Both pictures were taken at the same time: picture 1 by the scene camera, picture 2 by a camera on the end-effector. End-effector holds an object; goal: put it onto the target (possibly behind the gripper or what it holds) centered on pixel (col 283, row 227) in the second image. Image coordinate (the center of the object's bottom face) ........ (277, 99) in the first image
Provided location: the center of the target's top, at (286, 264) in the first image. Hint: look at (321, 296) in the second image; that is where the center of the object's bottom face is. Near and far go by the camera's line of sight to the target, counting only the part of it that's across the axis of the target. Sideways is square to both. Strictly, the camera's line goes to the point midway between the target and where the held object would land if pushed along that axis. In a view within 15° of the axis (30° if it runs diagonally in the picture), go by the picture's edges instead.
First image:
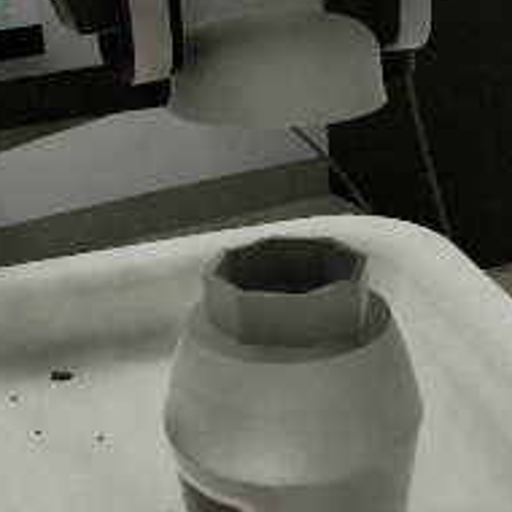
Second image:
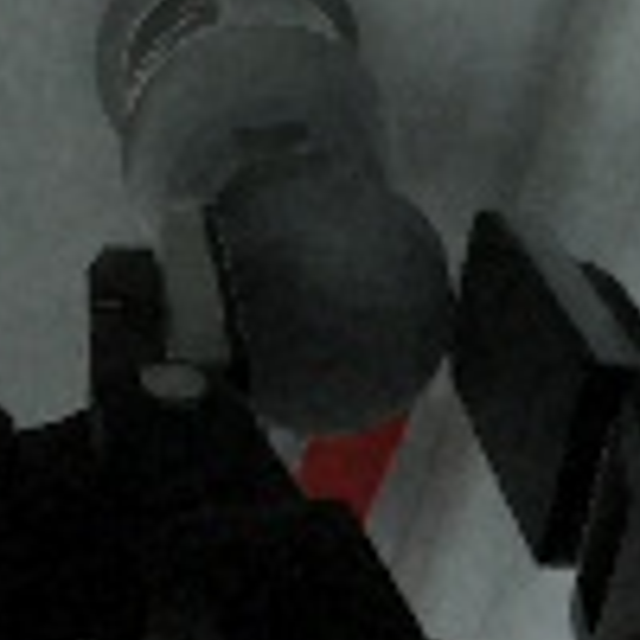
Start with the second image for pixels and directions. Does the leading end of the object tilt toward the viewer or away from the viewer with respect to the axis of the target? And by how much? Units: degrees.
Toward, 1°
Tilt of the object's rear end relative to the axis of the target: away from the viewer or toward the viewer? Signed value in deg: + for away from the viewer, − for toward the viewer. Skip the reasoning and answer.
1
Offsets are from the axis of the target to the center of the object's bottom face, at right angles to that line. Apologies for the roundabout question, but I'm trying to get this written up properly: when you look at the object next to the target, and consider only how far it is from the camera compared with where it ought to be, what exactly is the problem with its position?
It's too close to the camera
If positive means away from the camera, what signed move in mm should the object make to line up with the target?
+2 mm
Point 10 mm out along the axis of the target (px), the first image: (282, 198)
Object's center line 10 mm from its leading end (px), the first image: (273, 27)
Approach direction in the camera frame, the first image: [0.08, 0.87, 0.49]
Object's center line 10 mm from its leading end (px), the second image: (337, 339)
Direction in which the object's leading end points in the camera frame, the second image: [0.02, -0.37, 0.93]
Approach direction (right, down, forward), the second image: [0.03, -0.36, 0.93]
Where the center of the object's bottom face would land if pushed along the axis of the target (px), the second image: (292, 211)
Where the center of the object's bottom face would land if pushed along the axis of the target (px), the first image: (286, 258)
